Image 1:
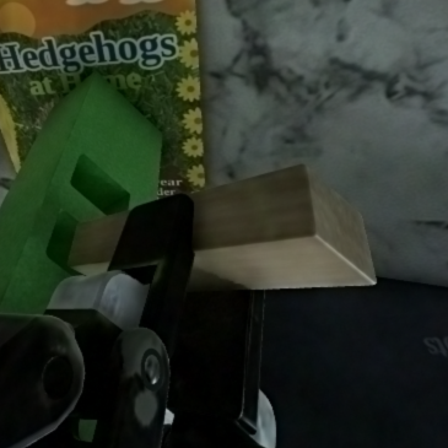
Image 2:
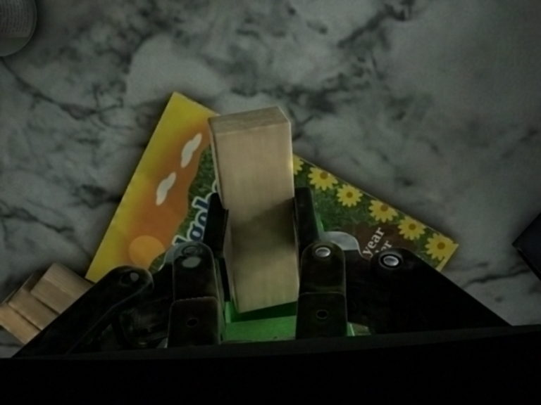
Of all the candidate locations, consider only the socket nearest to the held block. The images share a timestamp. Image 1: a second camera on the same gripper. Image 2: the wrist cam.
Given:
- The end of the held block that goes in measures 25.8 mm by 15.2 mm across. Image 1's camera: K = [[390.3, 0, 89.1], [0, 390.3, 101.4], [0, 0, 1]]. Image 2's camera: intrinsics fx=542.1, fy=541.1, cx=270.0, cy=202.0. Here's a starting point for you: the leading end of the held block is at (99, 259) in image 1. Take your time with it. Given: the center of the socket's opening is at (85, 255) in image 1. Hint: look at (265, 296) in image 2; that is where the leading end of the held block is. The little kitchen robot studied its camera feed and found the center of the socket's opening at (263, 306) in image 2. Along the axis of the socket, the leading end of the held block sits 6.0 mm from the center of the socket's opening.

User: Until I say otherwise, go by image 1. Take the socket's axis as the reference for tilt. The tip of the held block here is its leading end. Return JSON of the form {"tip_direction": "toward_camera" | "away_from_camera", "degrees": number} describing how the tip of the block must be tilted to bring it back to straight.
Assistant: {"tip_direction": "toward_camera", "degrees": 9.5}

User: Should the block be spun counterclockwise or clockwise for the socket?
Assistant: Clockwise

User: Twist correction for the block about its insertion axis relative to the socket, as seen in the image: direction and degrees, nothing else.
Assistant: clockwise 10.6°

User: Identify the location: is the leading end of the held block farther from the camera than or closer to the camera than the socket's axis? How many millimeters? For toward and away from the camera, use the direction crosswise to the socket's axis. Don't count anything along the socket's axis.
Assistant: 1 mm closer

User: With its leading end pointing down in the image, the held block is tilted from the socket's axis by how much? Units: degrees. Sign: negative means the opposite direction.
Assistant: -10.0

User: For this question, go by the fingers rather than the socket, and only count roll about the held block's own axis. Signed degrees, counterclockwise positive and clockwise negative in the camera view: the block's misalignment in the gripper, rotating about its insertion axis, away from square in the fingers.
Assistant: 11.6°
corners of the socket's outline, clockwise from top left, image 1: (61, 207), (120, 255), (112, 307), (43, 255)
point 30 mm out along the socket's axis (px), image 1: (149, 222)
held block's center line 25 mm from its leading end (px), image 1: (153, 250)
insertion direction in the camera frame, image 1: [-0.67, 0.54, 0.51]
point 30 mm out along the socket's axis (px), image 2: (253, 238)
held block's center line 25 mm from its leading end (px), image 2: (258, 245)
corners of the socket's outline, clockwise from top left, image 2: (227, 298), (299, 290), (302, 314), (223, 324)
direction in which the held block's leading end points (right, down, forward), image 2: [0.09, 0.85, 0.52]
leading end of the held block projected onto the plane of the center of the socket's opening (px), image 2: (267, 309)
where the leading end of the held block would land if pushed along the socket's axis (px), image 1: (87, 264)

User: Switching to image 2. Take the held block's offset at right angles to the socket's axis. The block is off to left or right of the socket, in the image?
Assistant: Right

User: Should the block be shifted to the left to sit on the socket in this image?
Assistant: Yes
